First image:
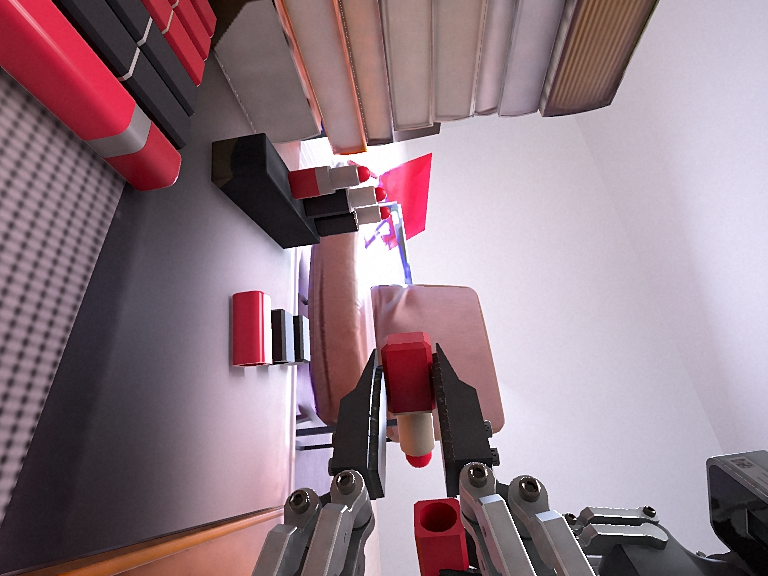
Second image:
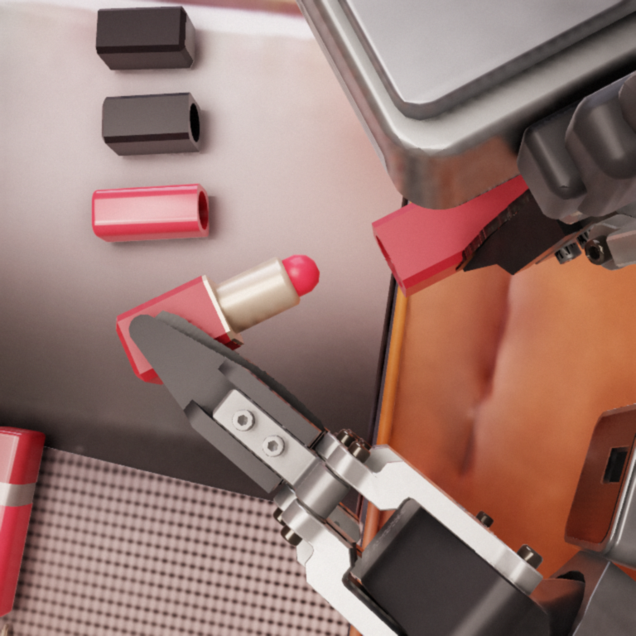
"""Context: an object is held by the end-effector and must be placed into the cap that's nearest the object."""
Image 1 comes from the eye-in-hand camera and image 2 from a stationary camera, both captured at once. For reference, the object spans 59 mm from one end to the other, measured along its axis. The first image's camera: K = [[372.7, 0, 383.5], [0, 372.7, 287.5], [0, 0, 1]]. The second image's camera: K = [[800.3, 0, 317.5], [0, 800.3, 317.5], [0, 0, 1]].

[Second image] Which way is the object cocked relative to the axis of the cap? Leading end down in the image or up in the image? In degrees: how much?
down, 1°
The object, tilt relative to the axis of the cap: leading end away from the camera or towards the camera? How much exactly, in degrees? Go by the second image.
away, 1°
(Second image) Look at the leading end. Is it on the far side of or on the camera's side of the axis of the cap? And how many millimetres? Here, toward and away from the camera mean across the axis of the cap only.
far side, 7 mm
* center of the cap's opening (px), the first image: (437, 516)
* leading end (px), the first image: (419, 464)
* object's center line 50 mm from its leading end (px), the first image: (407, 358)
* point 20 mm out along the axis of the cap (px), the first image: (431, 475)
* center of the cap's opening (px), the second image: (389, 261)
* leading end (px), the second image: (316, 266)
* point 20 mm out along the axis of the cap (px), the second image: (325, 293)
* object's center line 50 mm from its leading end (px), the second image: (162, 340)
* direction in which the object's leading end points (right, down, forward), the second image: [0.90, -0.43, -0.01]
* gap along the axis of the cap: 19 mm
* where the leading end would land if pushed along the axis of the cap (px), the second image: (374, 236)
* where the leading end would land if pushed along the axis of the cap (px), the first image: (425, 501)
